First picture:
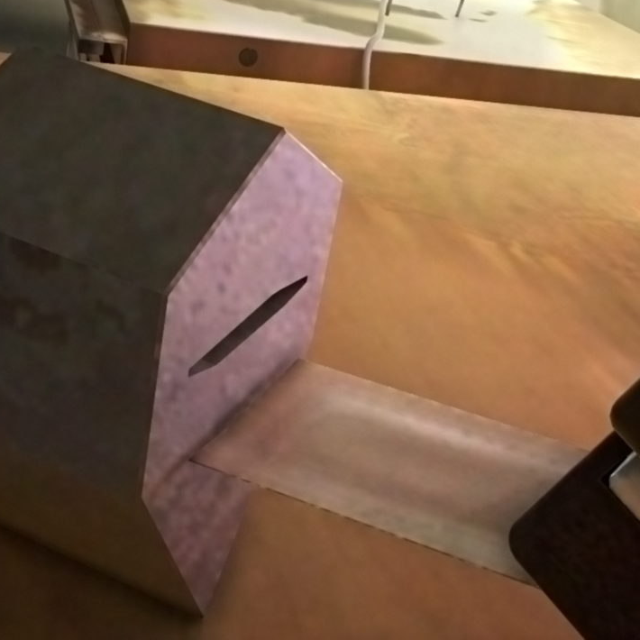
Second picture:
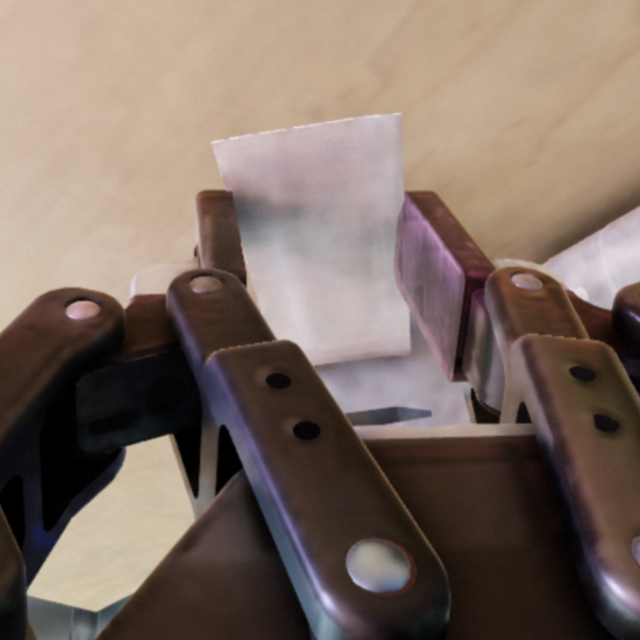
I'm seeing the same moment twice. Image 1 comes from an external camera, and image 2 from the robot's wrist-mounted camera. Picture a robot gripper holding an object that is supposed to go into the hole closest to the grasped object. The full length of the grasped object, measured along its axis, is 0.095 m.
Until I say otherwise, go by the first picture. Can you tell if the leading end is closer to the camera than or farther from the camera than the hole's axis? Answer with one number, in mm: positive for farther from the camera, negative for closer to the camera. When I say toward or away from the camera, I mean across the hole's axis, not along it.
9.8
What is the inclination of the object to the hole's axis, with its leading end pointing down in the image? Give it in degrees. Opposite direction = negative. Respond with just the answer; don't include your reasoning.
3
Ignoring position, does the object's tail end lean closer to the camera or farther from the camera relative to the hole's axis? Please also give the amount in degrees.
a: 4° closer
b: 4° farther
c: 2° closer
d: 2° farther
a
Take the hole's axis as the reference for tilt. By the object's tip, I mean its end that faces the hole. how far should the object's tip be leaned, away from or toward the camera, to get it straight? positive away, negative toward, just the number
-4°
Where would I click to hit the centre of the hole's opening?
(254, 321)
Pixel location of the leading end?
(248, 406)
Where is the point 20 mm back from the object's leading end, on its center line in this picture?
(355, 442)
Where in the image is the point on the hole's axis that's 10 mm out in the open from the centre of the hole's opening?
(309, 342)
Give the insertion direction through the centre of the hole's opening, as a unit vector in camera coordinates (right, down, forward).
[-0.92, -0.31, 0.24]
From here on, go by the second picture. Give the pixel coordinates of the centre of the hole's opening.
(354, 420)
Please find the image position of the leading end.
(344, 361)
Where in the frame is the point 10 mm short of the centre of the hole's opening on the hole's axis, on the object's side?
(350, 401)
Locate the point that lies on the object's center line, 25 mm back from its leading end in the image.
(336, 315)
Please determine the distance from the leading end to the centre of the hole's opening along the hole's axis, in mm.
1.2
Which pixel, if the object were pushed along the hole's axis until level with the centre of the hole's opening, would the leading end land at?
(344, 363)
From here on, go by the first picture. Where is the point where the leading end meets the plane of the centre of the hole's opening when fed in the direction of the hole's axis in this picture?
(242, 403)
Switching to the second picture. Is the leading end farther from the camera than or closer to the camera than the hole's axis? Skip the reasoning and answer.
farther
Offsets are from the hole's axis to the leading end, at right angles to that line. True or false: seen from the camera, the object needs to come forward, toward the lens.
True
